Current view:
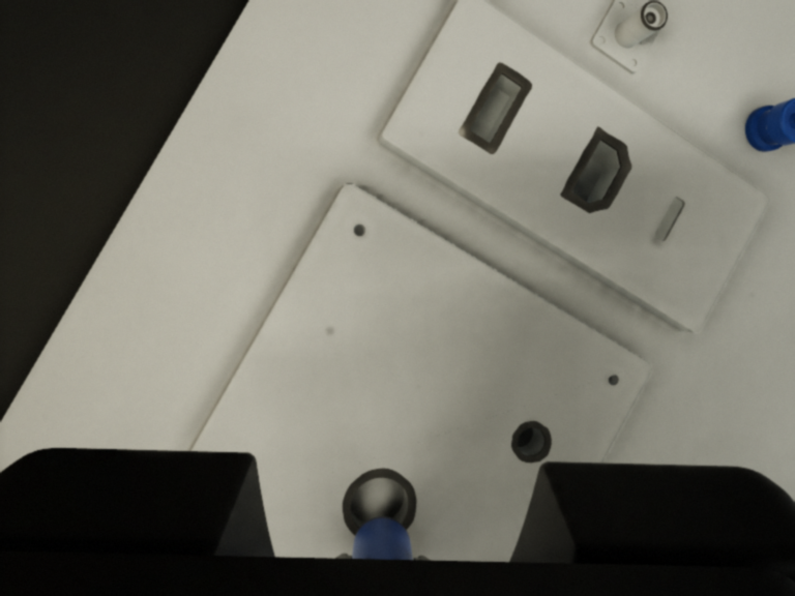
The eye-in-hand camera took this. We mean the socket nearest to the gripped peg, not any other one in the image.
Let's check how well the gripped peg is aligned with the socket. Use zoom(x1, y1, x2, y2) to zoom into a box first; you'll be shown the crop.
zoom(270, 406, 460, 596)
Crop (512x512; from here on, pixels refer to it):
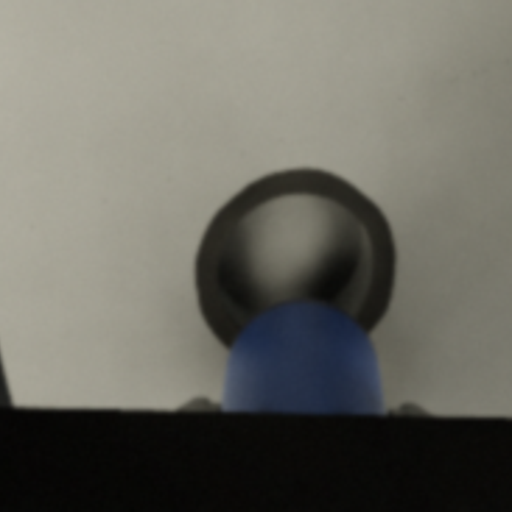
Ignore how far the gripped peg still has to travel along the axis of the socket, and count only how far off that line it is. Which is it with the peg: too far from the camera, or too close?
Too far from the camera, 8 mm.
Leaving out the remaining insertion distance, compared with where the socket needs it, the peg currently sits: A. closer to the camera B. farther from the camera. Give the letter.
B
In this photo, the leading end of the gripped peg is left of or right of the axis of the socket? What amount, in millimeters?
left, 3 mm
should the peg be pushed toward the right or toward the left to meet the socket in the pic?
toward the right
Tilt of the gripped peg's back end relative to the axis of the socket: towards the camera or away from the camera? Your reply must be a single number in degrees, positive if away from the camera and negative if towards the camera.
-9
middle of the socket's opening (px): (296, 271)
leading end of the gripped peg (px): (302, 374)
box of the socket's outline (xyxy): [217, 193, 375, 349]
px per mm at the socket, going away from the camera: 8.9
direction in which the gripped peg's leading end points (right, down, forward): [-0.02, 0.07, 1.00]
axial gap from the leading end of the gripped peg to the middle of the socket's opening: 5 mm
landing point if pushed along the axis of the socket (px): (295, 353)
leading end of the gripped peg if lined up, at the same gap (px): (303, 291)
